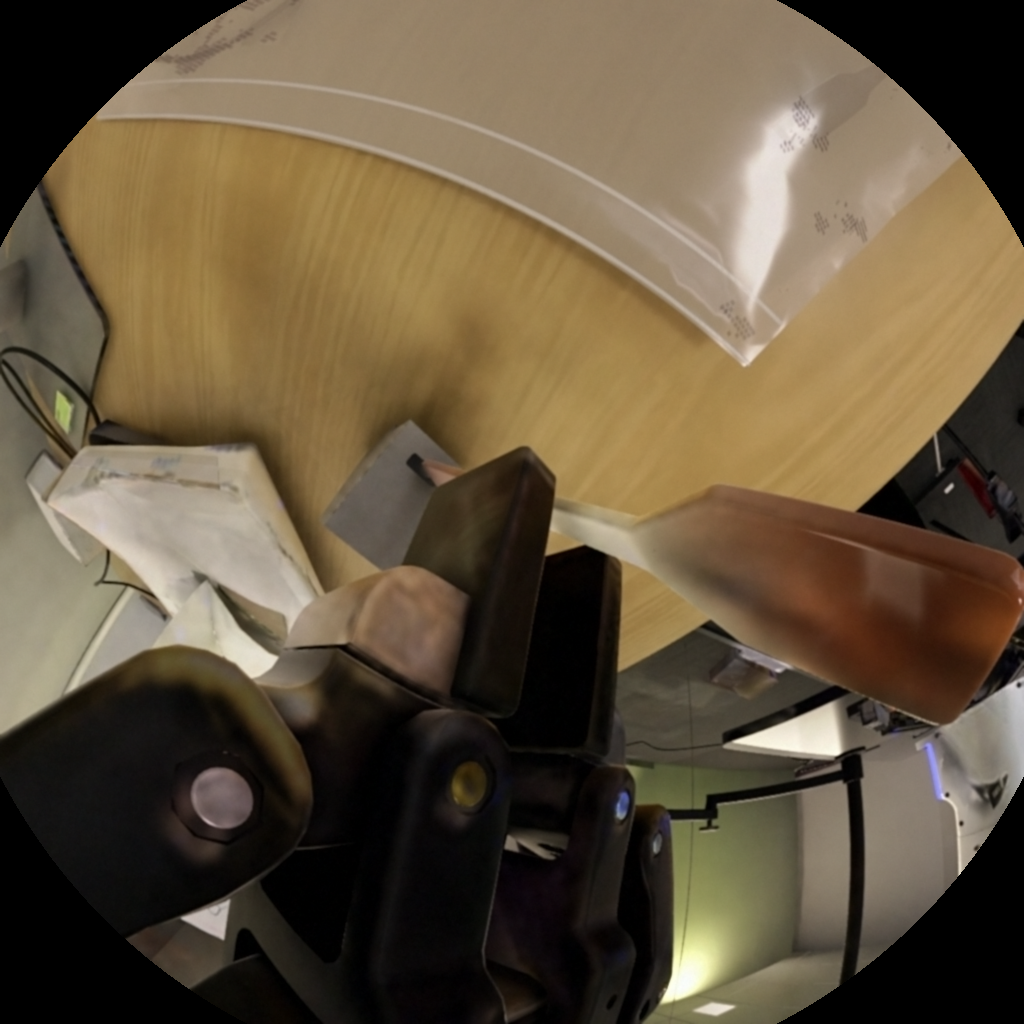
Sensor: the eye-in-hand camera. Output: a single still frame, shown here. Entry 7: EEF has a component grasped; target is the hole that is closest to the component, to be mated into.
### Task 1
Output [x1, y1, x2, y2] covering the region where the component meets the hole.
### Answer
[380, 420, 480, 520]
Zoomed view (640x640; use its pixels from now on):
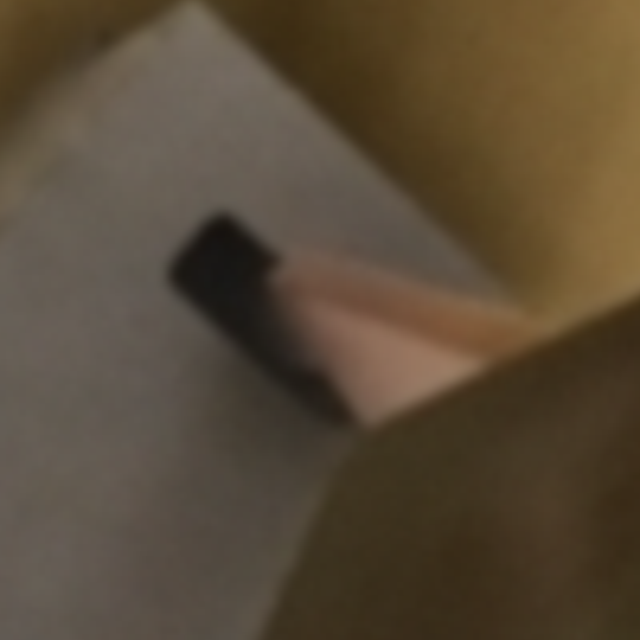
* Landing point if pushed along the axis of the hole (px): (314, 343)
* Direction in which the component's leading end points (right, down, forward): [-0.45, -0.18, 0.88]
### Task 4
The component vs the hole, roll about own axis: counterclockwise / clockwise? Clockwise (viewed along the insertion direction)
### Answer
Clockwise
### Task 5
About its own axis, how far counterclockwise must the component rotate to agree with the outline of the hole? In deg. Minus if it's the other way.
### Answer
11
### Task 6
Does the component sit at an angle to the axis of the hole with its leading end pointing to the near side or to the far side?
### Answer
Far side
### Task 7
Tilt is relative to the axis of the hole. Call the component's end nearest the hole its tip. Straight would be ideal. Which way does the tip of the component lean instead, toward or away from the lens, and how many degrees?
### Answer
Away from the lens, 5°
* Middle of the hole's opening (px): (279, 321)
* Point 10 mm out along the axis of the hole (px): (336, 311)
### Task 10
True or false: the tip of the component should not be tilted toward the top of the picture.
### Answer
True
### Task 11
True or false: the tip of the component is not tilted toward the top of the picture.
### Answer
False
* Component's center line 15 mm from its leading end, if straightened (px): (430, 327)
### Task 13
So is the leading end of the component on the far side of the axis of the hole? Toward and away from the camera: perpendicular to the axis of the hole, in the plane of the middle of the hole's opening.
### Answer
Yes
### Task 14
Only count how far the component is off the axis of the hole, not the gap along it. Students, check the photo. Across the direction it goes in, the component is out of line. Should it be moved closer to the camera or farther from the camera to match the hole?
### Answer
Closer
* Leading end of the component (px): (334, 341)
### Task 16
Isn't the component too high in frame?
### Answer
No
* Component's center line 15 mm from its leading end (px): (411, 366)
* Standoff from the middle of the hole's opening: 4 mm
